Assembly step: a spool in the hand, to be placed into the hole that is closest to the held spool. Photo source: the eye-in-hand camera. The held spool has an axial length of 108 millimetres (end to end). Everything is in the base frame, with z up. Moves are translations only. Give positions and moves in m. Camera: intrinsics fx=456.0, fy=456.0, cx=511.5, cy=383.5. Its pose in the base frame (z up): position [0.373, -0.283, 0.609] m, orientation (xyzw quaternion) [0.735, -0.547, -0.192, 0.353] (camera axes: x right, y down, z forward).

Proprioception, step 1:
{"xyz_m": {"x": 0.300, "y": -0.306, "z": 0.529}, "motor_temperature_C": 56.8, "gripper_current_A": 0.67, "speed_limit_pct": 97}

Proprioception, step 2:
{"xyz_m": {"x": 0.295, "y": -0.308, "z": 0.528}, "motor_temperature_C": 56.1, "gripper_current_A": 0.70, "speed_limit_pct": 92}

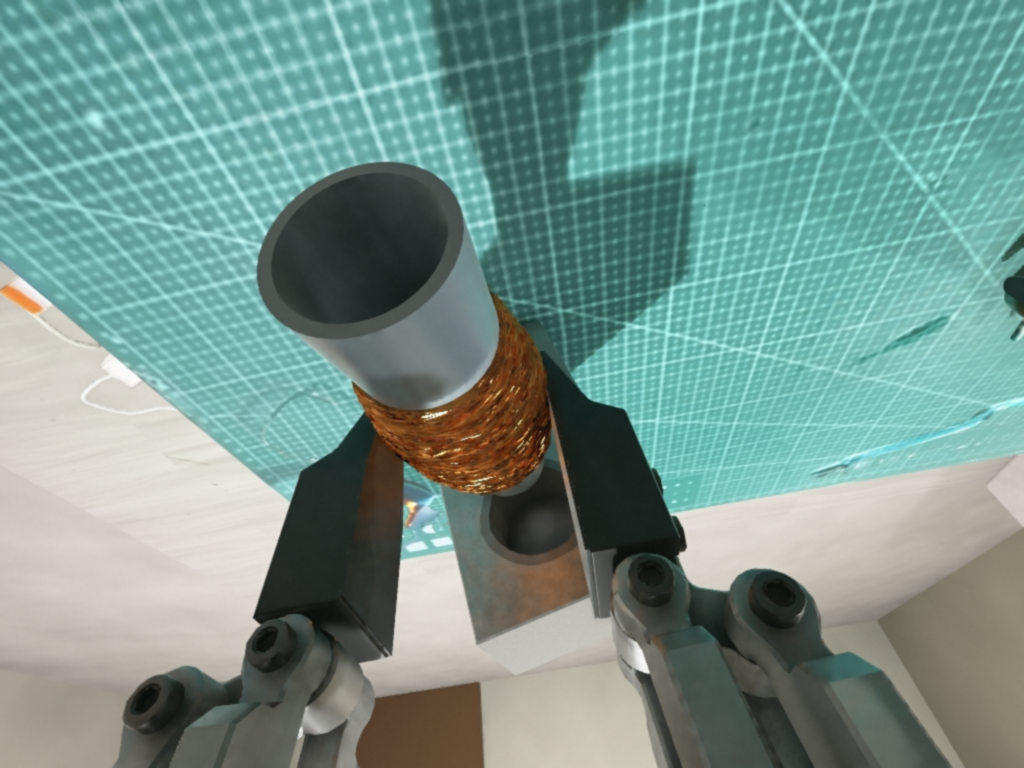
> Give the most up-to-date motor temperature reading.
56.1 C

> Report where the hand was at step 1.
{"x": 0.300, "y": -0.306, "z": 0.529}

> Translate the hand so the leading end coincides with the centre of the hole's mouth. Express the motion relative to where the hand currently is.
{"x": -0.002, "y": -0.008, "z": 0.017}
